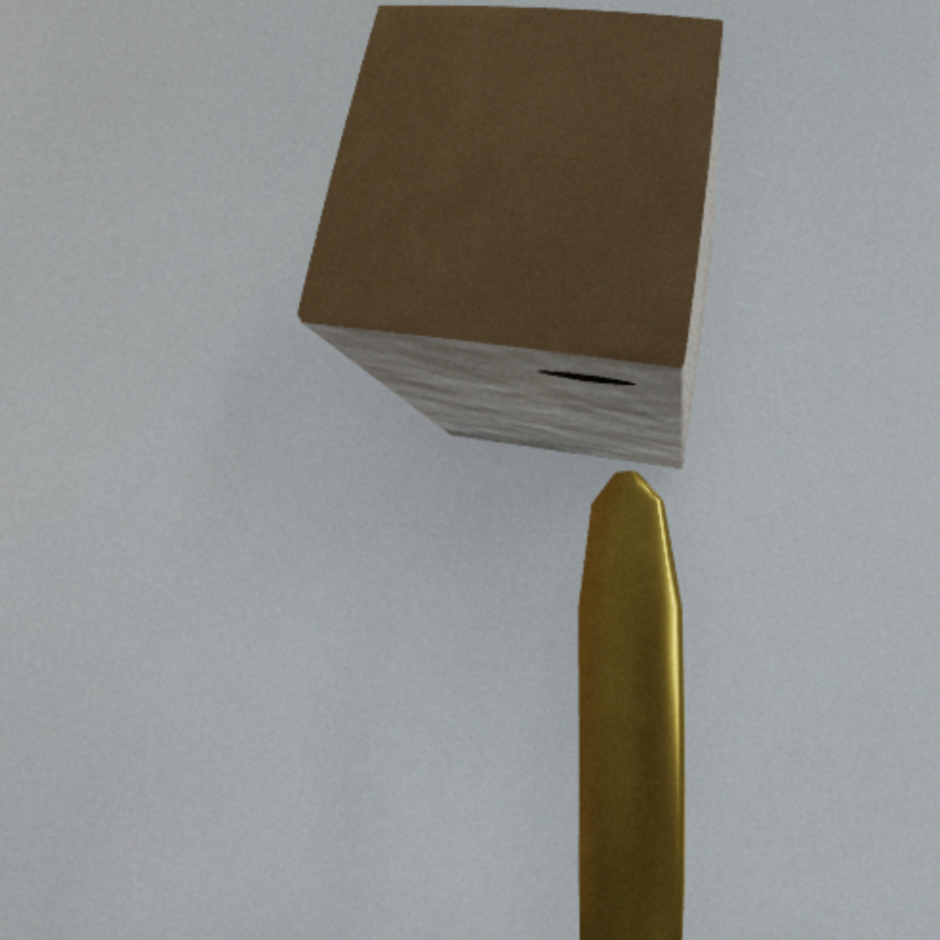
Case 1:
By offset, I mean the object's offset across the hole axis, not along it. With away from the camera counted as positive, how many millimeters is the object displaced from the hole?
-6 mm
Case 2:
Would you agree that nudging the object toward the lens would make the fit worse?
Yes
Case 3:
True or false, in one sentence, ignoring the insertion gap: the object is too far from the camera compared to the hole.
False, it is not too far from the camera.
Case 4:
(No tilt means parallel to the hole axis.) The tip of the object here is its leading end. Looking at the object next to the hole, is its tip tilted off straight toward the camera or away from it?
Its tip is tilted off away from the camera.
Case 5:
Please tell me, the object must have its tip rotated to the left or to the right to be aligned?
To the right.
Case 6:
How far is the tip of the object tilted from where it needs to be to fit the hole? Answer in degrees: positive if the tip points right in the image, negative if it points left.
-11°
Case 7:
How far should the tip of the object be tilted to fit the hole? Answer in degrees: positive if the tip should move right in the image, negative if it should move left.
+11°
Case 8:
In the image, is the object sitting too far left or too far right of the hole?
Right
